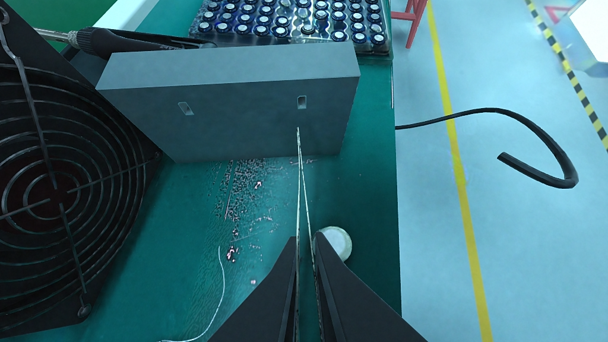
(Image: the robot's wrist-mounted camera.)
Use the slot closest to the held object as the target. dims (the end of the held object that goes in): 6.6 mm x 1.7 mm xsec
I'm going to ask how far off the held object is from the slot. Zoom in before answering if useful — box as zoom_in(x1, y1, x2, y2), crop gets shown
zoom_in(240, 60, 360, 180)
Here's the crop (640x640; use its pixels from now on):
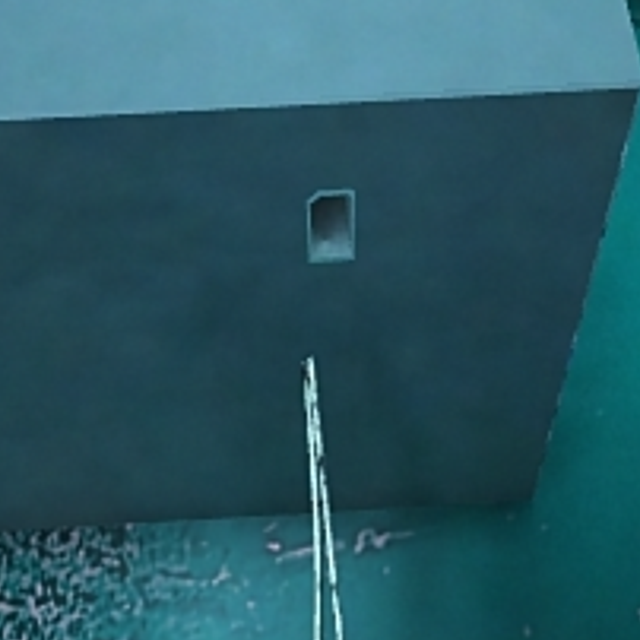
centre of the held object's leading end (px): [308, 368]
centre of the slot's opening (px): [331, 227]
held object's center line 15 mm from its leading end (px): [317, 510]
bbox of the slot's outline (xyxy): [310, 194, 351, 257]
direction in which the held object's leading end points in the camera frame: [-0.06, -0.98, 0.17]
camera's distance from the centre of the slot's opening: 13.6 cm
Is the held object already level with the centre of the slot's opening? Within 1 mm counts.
no
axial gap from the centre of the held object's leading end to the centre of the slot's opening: 19 mm
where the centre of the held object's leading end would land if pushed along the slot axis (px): [299, 226]
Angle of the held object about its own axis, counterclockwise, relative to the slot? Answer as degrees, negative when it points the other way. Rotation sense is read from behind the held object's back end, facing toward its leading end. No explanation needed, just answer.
2.1
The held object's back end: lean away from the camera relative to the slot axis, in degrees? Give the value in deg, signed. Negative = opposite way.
16.4
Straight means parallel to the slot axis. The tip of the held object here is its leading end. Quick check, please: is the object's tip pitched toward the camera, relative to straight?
Yes
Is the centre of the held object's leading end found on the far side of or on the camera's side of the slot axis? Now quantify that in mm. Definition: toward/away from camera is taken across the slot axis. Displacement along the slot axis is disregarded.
0 mm
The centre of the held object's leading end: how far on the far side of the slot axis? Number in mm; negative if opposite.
0
